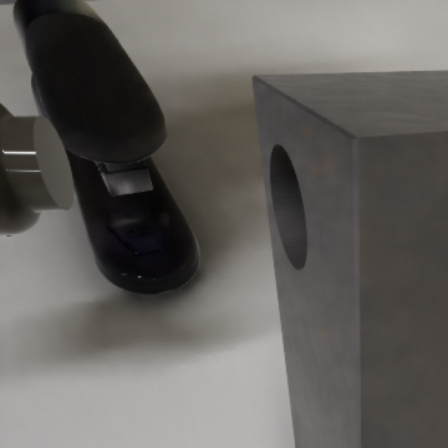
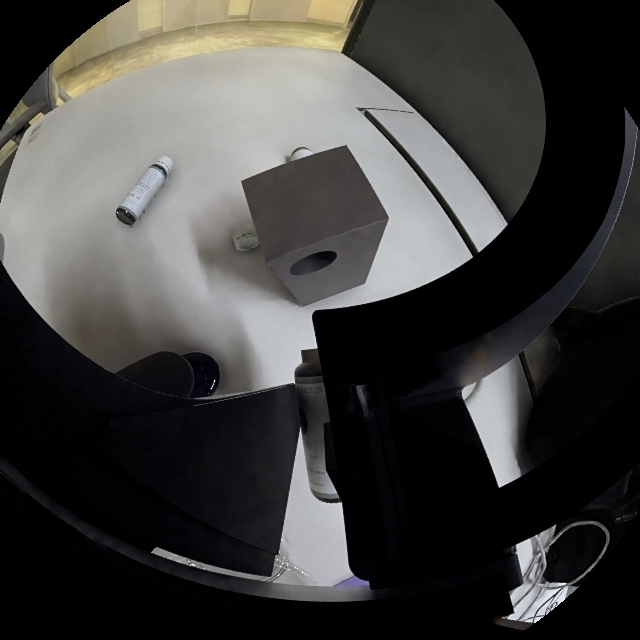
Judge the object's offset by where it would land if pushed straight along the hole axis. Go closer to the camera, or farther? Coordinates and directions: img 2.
Farther.

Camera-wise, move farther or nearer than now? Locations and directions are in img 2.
Farther

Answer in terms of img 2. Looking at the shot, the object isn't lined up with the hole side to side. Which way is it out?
Left

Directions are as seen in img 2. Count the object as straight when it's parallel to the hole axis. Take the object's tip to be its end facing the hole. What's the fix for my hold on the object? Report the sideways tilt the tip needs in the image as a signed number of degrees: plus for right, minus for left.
-14°
